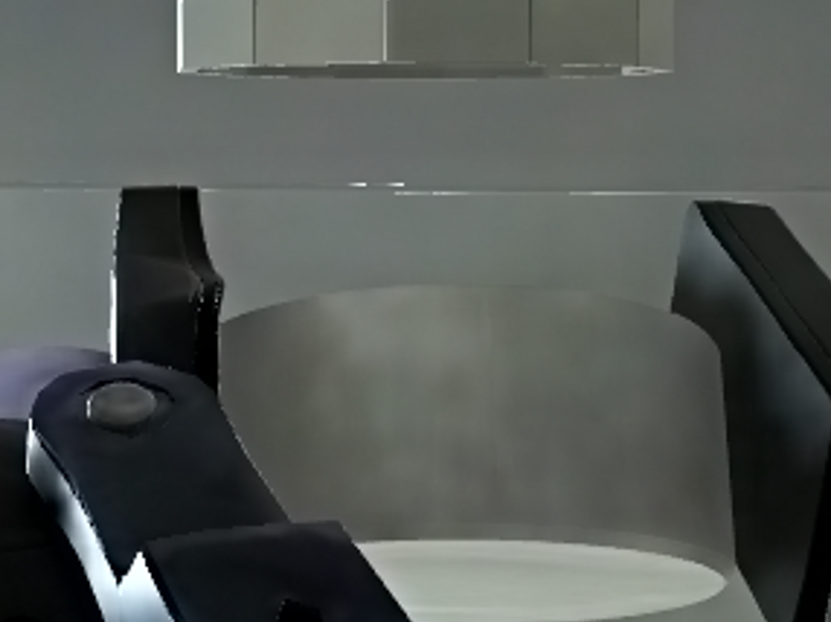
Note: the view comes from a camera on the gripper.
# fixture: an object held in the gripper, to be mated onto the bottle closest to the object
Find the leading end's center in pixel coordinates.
(444, 363)

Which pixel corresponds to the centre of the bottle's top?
(417, 74)

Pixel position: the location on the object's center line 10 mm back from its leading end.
(448, 482)

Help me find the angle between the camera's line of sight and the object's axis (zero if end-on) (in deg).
74

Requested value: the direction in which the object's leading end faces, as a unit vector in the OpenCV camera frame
[0.03, -0.93, 0.37]

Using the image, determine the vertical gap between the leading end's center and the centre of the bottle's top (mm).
24

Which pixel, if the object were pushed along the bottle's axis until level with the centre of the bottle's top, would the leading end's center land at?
(447, 77)

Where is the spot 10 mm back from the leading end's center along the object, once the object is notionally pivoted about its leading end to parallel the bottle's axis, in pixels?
(442, 482)

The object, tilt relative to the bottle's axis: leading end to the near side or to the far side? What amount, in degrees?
23° to the far side

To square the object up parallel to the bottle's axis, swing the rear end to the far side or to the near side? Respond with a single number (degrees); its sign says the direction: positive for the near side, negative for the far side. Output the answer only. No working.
-23

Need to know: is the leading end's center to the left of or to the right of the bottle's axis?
Right

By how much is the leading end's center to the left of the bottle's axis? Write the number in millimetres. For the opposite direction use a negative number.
-2

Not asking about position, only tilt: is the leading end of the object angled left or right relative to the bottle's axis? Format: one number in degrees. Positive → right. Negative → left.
-3

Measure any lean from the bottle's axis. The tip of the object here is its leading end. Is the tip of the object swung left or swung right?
It's swung left.

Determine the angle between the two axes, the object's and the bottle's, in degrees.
23
